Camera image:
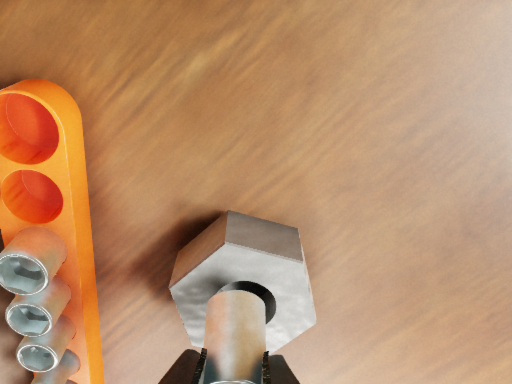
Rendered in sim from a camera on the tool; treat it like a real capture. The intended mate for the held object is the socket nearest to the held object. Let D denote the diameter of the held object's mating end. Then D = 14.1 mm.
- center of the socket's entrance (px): (244, 306)
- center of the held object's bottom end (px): (236, 305)
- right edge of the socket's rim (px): (276, 307)
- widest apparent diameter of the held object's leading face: 58 px
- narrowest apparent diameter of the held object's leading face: 31 px
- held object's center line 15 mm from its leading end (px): (233, 366)
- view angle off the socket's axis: 41°
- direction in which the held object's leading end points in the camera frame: [0.01, -0.70, 0.71]
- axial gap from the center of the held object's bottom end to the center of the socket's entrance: 4.8 mm
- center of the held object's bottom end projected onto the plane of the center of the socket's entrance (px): (236, 291)
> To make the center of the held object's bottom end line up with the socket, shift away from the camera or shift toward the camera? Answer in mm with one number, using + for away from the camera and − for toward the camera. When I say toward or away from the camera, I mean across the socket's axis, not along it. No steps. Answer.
4.6
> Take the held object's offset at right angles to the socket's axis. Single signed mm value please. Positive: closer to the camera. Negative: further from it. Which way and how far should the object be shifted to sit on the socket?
-4.6
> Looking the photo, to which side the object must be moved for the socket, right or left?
Right
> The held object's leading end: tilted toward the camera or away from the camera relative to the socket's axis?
toward
